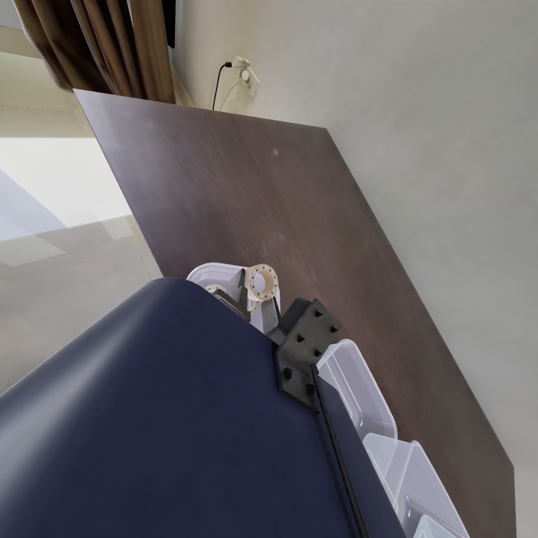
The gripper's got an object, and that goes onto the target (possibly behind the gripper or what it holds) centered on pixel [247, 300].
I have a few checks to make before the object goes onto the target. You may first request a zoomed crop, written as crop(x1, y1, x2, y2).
crop(200, 230, 300, 330)
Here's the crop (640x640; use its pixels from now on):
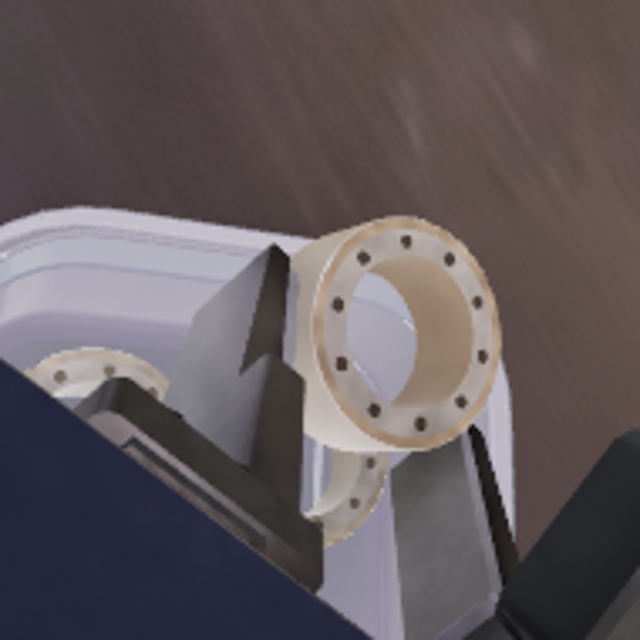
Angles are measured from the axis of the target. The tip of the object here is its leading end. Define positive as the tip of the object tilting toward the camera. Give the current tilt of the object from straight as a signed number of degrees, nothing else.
7
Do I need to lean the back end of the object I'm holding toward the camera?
Yes.
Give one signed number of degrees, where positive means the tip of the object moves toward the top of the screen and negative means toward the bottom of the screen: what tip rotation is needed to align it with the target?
-9
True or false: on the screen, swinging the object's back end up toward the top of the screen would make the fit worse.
False
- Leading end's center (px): (357, 340)
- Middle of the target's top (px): (305, 453)
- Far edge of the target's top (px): (382, 419)
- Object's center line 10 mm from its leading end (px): (387, 335)
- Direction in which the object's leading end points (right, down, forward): [-0.61, 0.16, 0.78]
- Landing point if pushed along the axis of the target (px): (278, 381)
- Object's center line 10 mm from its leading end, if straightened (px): (379, 329)
